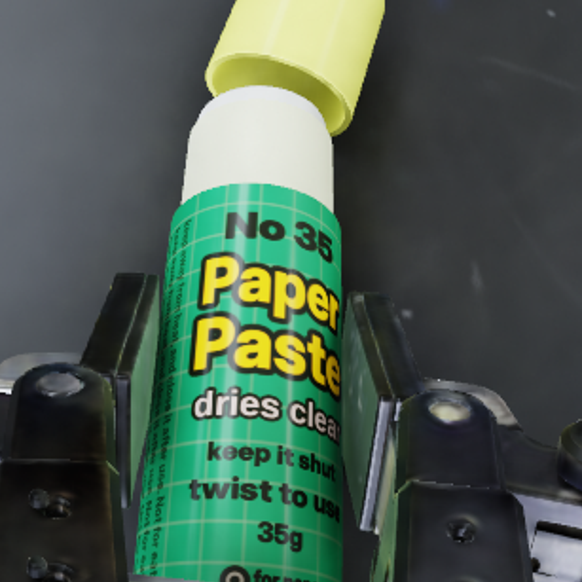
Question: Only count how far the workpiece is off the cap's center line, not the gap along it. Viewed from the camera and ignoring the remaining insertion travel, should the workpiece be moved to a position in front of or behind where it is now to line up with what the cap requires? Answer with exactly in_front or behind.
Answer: behind

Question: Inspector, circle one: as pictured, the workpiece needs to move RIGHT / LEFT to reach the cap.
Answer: Right

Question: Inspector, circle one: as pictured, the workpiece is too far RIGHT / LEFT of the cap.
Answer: Left

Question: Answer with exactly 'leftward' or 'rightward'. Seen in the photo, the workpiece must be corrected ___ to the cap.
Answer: rightward

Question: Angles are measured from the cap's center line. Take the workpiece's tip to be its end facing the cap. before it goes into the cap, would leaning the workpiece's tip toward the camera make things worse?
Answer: no

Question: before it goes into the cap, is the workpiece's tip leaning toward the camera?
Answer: no

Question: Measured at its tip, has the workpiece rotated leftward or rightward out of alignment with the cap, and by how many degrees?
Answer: Leftward, 13°

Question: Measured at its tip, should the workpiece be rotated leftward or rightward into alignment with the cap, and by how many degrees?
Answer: Rightward, 13°
